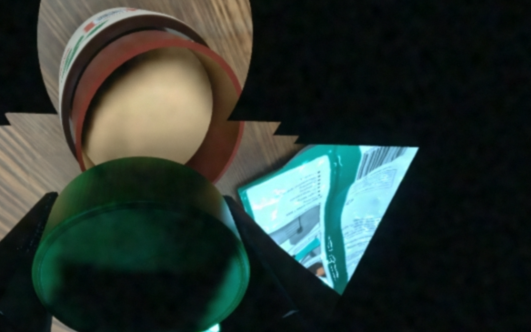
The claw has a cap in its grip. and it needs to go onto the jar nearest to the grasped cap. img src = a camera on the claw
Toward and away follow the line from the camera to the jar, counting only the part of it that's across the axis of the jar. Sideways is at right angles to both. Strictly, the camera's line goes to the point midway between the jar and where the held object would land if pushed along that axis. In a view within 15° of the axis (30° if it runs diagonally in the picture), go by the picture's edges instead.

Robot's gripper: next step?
Swing the cap's tail end 11 degrees to the right and 7 degrees away from the viewer, pivoting on its leading end. Shift the cap 23 mm to the right and 25 mm toward the viewer. Then slide it straight on.
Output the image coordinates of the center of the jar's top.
(163, 144)
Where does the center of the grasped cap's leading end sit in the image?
(139, 241)
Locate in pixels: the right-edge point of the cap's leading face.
(229, 211)
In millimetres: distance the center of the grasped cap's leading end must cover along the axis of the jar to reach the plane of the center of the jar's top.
13 mm
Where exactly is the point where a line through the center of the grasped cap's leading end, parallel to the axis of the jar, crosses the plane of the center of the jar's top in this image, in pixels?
(132, 221)
